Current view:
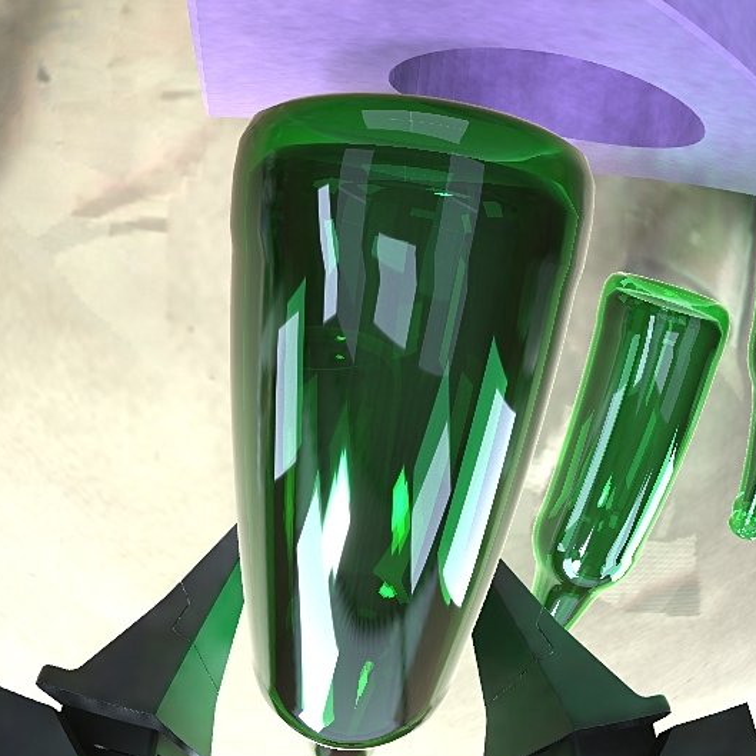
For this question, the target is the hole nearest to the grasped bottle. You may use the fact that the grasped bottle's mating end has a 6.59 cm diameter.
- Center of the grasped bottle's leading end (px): [421, 126]
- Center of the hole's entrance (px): [546, 105]
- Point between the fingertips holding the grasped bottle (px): [369, 534]
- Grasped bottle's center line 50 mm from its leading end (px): [390, 374]
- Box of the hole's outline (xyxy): [388, 47, 704, 148]
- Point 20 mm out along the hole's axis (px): [535, 191]
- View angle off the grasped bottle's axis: 80.5 degrees
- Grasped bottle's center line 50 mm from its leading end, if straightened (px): [390, 375]
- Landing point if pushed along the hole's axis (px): [428, 67]
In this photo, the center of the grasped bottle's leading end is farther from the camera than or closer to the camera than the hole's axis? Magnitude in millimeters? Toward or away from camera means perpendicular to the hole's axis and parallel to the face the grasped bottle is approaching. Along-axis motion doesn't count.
Closer, 16.2 mm
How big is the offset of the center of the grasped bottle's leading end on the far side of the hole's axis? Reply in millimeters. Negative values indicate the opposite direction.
-16.2
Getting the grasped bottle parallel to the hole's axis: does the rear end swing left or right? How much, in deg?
Right, 0.1 degrees
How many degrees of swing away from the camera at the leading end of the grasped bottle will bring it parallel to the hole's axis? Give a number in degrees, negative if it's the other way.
0.2
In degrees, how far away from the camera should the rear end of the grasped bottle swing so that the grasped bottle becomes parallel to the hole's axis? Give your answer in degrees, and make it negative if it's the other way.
-0.2
